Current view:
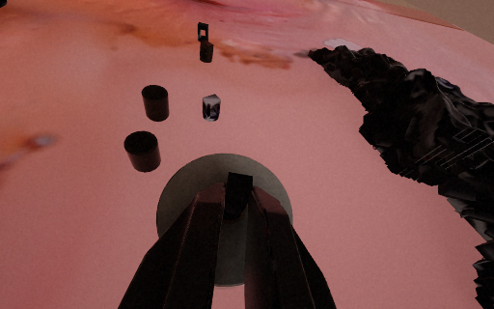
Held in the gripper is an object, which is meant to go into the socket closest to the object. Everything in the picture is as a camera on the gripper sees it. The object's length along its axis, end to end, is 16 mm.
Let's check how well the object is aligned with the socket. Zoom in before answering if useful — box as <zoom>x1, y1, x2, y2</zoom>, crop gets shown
<zoom>190, 140, 290, 240</zoom>
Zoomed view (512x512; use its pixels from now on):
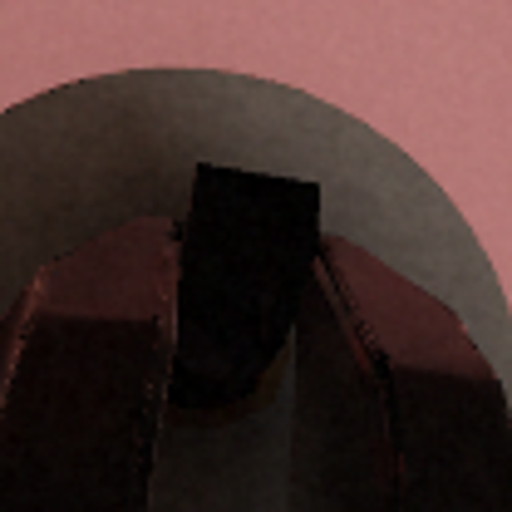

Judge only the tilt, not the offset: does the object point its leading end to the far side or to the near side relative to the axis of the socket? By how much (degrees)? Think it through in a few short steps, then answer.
If it were straight, the object would be seen about 25° from end-on
It's seen about 35° from end-on
Its back end leans 35 - 25 = 10° to the far side, so its leading end points to the near side
Answer: 10° to the near side

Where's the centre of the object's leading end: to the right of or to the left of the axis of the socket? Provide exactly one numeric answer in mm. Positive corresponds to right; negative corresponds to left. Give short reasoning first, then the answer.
Leading end at (222, 324), socket at (199, 334)
Gap along the axis ≈ 3.3 mm
Pushed straight in, it lands at (217, 339)
Its miss has a component of 19.1 px right
Scale that way ≈ 11.1 px/mm
Offset = 19.1 / 11.1 = 1.7 mm
Answer: 1.7

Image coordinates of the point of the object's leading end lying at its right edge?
(286, 343)

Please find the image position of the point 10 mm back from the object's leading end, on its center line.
(242, 254)

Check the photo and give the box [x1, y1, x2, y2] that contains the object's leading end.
[157, 271, 285, 383]

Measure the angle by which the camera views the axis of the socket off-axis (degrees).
24

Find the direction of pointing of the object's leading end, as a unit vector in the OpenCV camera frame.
[-0.21, 0.74, 0.64]

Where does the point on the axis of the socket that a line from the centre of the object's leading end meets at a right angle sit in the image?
(203, 319)

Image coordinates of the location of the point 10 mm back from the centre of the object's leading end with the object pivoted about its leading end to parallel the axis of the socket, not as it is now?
(238, 273)

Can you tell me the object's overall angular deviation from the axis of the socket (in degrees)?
11
